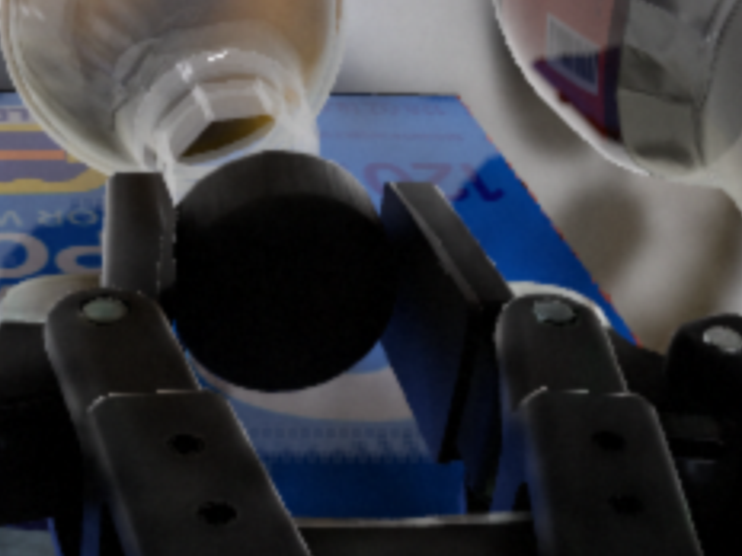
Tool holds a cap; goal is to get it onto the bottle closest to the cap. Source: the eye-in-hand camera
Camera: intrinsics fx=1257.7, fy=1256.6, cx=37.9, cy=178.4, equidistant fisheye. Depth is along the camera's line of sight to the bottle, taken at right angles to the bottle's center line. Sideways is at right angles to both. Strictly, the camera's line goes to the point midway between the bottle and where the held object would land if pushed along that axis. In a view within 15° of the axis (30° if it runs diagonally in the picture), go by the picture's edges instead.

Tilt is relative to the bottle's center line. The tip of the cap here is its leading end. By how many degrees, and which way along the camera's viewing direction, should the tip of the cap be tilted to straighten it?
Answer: 5° toward the camera
